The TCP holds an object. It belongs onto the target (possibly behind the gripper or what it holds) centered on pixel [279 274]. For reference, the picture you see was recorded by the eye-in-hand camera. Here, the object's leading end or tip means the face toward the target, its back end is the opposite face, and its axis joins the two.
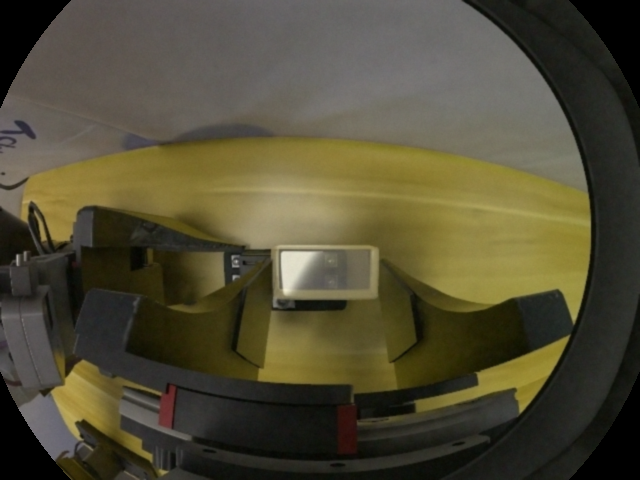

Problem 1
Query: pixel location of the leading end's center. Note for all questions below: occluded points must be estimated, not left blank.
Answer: (324, 268)

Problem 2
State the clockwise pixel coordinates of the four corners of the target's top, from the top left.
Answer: (237, 254), (322, 254), (322, 293), (239, 292)

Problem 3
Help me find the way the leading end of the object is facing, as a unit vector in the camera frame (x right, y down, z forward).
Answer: [0.01, -0.02, 1.00]

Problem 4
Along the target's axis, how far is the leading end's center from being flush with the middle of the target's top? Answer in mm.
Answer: Unclear from nearly end-on: roughly 0 to 12 mm. A side view would settle it.

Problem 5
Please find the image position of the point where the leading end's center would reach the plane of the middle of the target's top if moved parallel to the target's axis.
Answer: (324, 268)

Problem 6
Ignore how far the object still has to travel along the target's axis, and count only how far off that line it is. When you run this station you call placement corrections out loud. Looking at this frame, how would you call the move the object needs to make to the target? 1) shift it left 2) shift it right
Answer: 1

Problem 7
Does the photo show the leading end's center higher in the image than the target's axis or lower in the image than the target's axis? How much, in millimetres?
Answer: 4.9 mm higher
